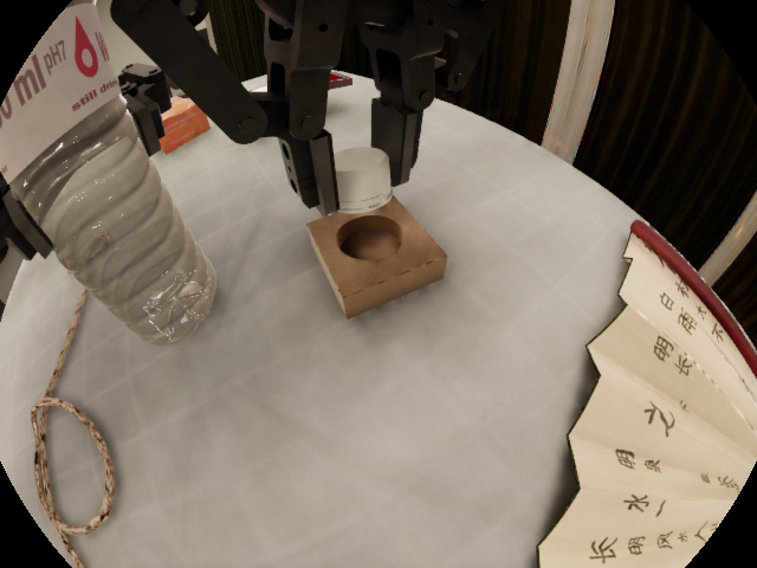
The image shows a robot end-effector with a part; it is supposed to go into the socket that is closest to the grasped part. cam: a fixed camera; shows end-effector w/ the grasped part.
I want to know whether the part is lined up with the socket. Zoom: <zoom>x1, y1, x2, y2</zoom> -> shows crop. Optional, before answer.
<zoom>270, 130, 460, 320</zoom>
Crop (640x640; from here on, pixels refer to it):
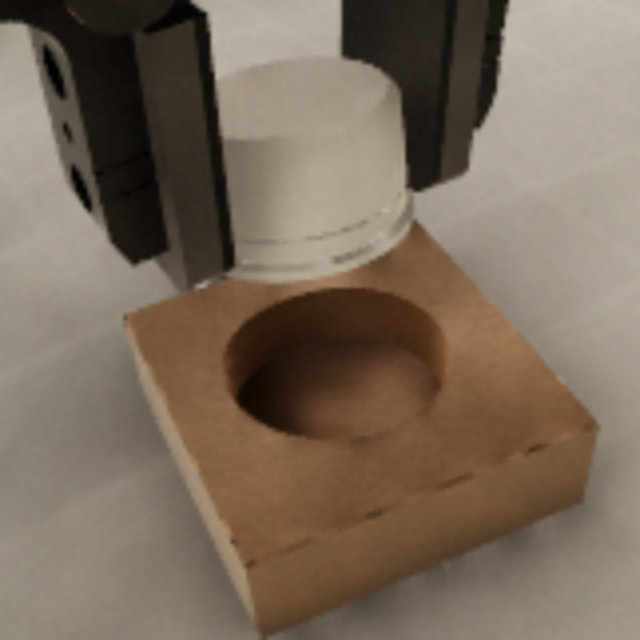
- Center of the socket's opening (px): (335, 356)
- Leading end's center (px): (298, 218)
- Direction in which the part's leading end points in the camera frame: [0.08, 0.66, 0.74]
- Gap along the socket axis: 24 mm
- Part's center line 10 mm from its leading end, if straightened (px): (292, 156)
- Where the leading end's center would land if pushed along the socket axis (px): (310, 346)
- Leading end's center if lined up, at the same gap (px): (326, 227)
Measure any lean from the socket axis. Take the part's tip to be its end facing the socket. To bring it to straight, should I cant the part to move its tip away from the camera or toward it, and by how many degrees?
Tip away from the camera, 5°
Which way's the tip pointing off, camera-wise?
Toward the camera.
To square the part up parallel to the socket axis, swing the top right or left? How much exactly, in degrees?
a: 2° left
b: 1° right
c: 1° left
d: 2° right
d
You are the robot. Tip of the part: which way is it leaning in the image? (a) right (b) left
a
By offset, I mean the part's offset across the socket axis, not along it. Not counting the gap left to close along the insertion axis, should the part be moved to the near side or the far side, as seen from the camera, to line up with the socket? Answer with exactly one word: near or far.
near
